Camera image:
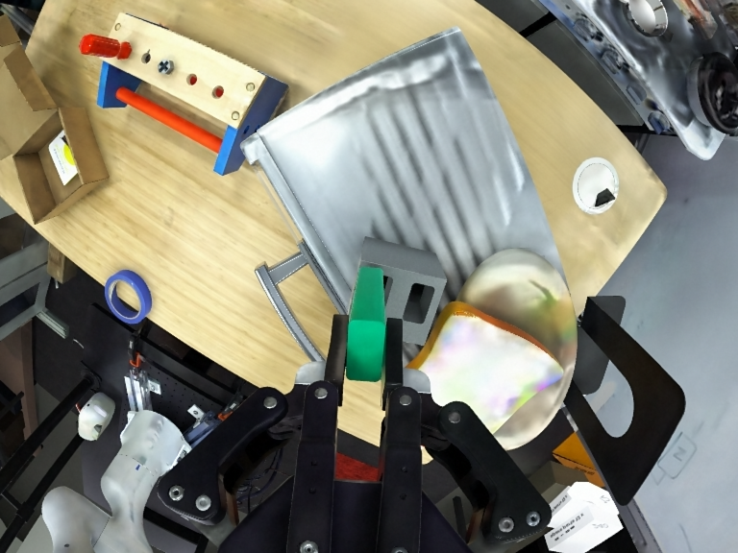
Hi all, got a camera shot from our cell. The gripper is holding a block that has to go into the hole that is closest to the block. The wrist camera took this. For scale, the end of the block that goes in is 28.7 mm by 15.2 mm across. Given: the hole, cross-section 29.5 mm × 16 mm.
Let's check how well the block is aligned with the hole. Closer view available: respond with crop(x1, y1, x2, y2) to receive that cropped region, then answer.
crop(270, 200, 490, 420)
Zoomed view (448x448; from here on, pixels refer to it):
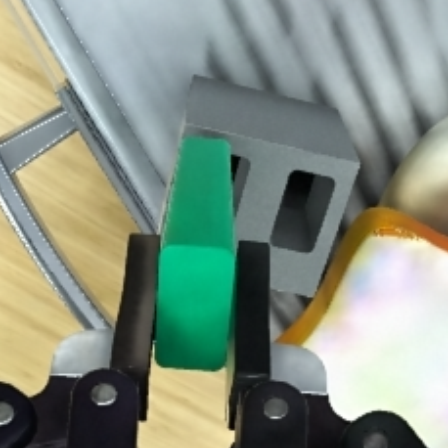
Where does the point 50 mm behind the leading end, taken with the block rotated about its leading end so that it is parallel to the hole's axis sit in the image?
(196, 261)
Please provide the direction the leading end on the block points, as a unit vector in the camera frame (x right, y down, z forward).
[0.02, -0.26, 0.97]
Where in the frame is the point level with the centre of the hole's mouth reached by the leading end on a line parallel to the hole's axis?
(203, 171)
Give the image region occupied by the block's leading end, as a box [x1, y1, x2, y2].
[176, 136, 230, 225]
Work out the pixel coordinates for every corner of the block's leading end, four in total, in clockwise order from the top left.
(181, 136), (230, 139), (223, 225), (176, 222)
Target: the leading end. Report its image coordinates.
(202, 181)
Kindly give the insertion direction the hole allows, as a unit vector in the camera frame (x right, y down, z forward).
[0.03, -0.38, 0.92]
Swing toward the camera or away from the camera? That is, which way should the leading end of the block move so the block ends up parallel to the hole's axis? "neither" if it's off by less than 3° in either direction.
Toward
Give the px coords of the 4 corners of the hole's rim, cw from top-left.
(204, 148), (252, 159), (230, 237), (184, 227)
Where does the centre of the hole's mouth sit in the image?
(217, 193)
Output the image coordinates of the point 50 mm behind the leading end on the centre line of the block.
(198, 239)
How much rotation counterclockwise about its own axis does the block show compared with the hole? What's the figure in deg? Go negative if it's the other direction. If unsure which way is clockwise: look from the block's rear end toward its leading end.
9
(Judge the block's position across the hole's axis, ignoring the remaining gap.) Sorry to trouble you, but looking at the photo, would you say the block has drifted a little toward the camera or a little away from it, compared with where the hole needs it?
toward
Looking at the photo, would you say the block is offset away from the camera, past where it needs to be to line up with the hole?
No
